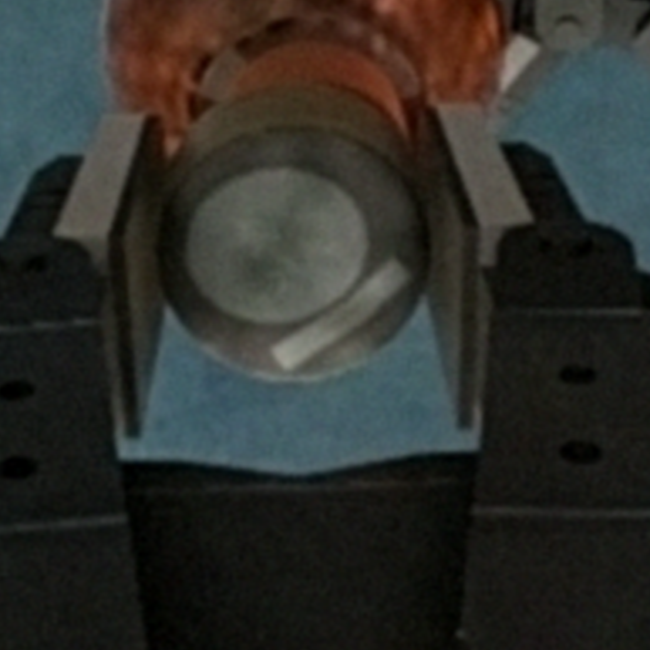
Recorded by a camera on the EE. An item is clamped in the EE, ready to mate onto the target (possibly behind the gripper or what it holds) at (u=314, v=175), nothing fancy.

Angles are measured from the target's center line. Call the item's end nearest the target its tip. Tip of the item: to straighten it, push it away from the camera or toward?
Toward
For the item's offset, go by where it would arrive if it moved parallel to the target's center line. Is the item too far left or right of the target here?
left
